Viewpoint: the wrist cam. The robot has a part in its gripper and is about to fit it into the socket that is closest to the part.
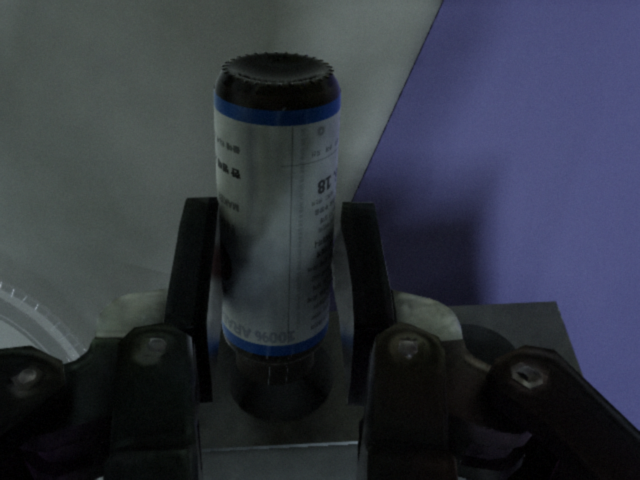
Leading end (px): (275, 359)
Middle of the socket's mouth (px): (281, 374)
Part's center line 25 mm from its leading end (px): (275, 270)
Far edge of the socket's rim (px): (277, 332)
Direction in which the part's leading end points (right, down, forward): [-0.04, 0.86, 0.51]
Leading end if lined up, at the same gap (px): (280, 367)
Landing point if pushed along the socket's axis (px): (275, 366)
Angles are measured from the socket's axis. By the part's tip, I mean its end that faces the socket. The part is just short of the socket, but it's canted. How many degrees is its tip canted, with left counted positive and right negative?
+4°
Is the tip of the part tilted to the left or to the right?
The tip is tilted to the left.
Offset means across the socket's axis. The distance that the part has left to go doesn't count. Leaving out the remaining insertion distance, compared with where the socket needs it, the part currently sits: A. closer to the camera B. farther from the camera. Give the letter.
B
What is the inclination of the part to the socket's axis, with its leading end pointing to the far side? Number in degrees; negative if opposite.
-15
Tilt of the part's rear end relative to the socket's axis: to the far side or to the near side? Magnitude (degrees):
15° to the far side
